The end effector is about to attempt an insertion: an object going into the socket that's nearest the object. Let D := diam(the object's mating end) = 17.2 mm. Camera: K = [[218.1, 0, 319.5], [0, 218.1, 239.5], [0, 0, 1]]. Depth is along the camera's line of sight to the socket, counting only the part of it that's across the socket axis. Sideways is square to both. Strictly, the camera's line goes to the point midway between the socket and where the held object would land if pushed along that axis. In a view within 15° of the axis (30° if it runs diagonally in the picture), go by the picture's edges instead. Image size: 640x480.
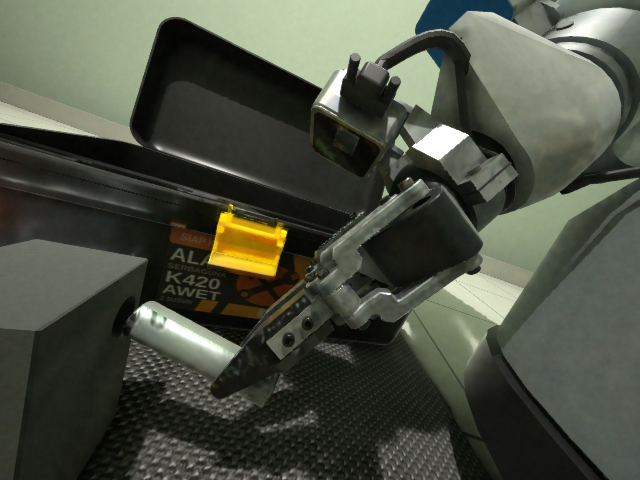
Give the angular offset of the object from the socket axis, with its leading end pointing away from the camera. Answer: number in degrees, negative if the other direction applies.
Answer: 7
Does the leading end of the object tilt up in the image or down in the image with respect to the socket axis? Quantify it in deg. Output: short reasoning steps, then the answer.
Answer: Leading end at [138, 316]
50 mm back along its center line: [232, 365]
If it were straight, that would be at [246, 327]
The difference has a component of 38.4 px down in the image
At about 2.17 px/mm, that's 38.4 / 2.17 = 17.7 mm
Its rear end leans asin(17.7 / 50) = 21° that way, so its leading end points up in the image
So: Up, 21°
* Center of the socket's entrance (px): [124, 316]
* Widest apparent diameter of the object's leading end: 46 px
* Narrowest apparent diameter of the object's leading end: 13 px
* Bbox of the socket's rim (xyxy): [111, 295, 135, 338]
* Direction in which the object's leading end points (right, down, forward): [-0.86, -0.51, -0.08]
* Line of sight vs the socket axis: 73°
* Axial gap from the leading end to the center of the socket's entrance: 5.3 mm
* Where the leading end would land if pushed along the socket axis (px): [124, 315]
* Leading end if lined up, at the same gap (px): [138, 317]
